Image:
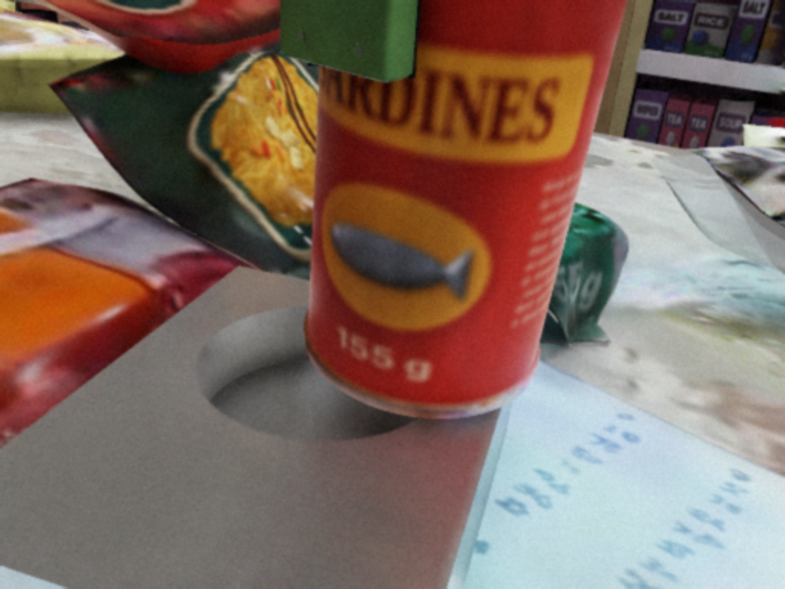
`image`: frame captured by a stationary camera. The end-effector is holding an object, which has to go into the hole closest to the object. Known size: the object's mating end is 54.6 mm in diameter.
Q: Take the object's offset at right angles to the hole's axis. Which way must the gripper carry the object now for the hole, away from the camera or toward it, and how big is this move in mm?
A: Toward the camera, 8 mm.

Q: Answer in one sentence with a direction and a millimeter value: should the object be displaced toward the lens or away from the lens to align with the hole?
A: It should be displaced 8 mm toward the lens.

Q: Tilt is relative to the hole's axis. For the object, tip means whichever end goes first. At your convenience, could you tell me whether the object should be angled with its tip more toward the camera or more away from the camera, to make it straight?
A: Toward

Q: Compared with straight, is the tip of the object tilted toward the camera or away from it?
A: The tip is tilted 7° away from the camera.

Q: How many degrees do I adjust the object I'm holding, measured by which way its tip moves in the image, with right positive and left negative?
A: 2°
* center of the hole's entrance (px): x=324, y=362
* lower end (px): x=421, y=338
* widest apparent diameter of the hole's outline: 253 px
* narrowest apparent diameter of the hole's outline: 135 px
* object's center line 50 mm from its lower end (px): x=453, y=134
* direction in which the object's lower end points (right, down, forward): [-0.10, 0.83, 0.54]
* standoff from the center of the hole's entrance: 4 mm
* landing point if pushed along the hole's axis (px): x=419, y=351
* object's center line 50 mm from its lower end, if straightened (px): x=445, y=124
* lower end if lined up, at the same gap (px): x=324, y=349
